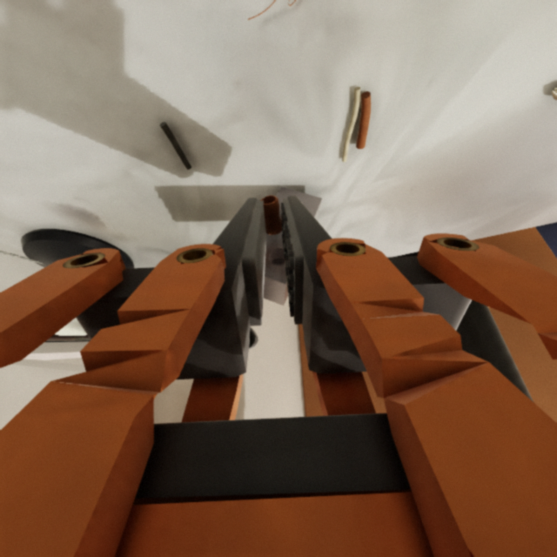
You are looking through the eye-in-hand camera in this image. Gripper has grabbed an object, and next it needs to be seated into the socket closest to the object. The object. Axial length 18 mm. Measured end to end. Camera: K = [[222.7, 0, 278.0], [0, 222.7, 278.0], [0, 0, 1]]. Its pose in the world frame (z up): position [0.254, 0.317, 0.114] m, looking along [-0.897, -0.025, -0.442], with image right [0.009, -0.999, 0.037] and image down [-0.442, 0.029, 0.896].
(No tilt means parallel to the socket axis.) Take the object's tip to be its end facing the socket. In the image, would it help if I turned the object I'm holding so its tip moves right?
No

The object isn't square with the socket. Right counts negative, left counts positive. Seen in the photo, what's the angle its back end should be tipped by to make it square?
-8.5°

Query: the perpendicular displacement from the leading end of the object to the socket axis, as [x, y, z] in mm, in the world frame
[0.0, -1.8, 9.2]

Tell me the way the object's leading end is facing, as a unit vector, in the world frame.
[-0.96, -0.14, 0.23]

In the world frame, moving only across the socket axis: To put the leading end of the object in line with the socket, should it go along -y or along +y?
-y

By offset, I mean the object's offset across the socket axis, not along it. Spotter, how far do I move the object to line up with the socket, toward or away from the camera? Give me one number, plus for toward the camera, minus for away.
+9 mm

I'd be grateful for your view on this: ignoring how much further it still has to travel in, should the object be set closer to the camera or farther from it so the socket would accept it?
closer

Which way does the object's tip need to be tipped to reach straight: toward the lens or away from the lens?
Away from the lens, by 13.3°.

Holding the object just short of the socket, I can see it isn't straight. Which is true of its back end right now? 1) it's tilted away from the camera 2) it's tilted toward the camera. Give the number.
1
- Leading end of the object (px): [274, 230]
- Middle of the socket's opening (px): [278, 256]
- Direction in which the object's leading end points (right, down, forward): [0.14, 0.63, 0.76]
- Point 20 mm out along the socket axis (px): [279, 232]
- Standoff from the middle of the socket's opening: 1.0 cm
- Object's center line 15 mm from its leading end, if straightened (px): [274, 209]
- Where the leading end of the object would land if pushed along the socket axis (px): [274, 242]
